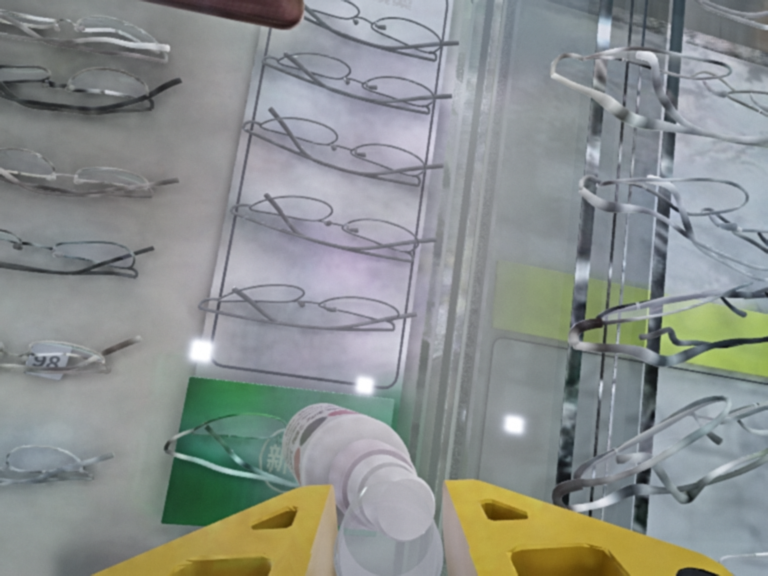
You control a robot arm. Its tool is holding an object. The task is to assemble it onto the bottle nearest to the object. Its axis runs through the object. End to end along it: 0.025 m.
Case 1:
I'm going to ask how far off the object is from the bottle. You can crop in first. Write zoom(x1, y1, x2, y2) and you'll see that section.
zoom(290, 336, 530, 576)
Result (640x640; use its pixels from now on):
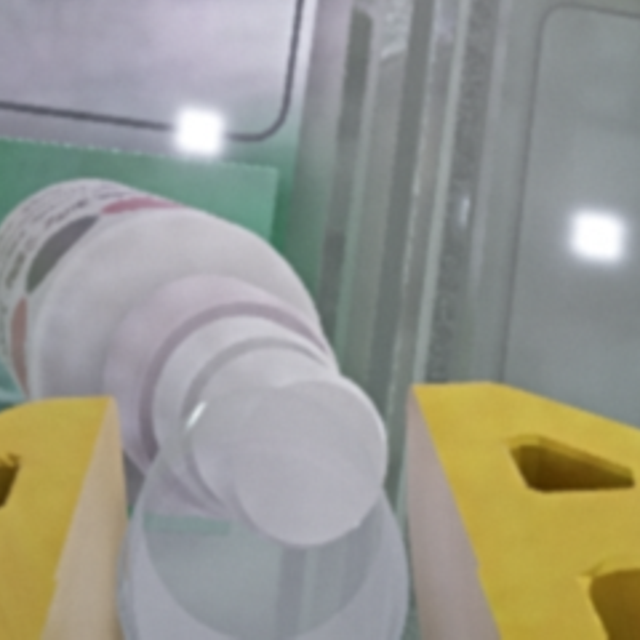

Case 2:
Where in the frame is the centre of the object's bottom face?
(262, 511)

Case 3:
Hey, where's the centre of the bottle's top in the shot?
(309, 461)

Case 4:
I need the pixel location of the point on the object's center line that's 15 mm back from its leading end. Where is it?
(262, 552)

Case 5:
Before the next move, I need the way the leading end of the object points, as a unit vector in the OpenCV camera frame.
[0.01, 0.22, 0.98]

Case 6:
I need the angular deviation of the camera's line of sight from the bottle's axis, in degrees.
19

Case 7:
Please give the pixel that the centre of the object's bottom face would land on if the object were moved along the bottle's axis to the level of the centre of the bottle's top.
(243, 492)

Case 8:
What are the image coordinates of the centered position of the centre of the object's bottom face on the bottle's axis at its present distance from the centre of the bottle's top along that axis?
(331, 479)

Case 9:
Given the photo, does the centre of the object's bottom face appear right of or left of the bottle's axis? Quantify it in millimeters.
4.9 mm left

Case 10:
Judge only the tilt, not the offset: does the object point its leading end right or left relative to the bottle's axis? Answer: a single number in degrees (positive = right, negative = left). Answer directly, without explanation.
14

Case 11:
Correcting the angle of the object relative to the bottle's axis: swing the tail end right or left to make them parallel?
right

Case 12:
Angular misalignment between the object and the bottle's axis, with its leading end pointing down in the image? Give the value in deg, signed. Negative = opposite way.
5

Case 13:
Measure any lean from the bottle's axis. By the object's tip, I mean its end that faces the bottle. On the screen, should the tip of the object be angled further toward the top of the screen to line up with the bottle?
Yes

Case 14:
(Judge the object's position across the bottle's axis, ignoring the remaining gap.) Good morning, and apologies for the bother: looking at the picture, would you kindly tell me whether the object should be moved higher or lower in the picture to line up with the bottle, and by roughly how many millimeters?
Higher, by 1.9 mm
